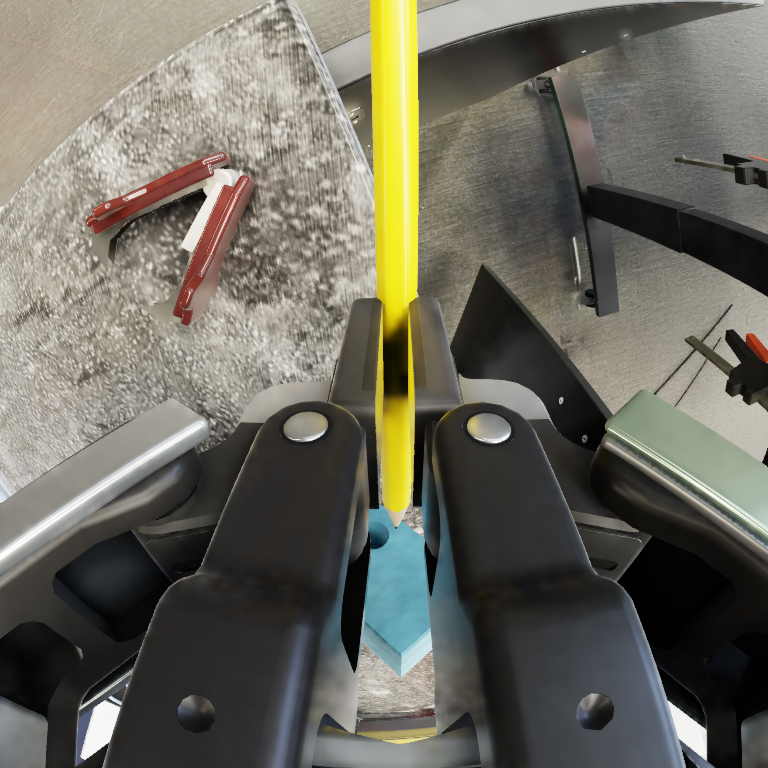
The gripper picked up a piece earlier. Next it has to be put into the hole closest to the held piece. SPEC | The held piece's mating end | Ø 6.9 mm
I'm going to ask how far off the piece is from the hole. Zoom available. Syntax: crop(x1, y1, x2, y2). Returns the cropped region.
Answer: crop(320, 430, 470, 580)
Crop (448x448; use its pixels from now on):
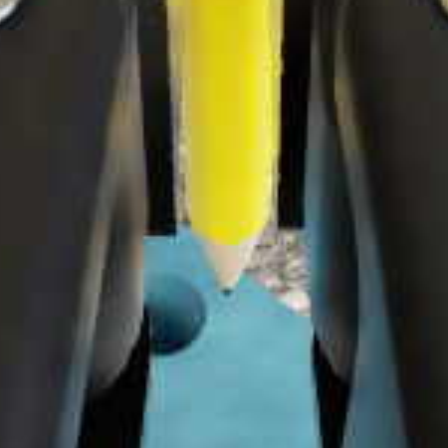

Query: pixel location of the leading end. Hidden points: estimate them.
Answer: [227, 295]

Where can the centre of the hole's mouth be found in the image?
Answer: [154, 314]

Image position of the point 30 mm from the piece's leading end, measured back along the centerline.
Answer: [229, 97]

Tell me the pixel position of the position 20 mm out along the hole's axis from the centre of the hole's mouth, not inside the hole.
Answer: [143, 189]

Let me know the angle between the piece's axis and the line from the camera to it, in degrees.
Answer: 36 deg

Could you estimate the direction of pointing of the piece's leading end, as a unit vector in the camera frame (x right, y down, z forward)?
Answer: [0.02, 0.83, 0.55]

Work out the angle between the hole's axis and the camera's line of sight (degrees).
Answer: 36 deg

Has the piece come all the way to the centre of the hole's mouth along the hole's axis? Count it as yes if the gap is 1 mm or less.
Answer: Yes

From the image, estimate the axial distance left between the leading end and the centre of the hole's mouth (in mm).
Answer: 0 mm

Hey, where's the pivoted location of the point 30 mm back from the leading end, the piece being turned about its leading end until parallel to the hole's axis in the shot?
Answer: [225, 92]

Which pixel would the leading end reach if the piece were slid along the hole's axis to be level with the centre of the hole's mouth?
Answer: [227, 297]

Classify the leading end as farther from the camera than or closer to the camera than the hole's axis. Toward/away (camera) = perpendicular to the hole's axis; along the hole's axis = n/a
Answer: Farther

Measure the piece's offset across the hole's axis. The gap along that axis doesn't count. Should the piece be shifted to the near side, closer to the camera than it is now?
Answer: Yes

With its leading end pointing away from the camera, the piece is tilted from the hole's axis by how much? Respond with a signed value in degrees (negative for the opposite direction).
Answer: 1

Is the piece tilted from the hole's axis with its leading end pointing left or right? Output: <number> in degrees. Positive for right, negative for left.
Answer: -1

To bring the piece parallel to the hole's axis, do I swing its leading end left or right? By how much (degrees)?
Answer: Right, 1 deg

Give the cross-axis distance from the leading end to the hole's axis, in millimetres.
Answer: 8 mm
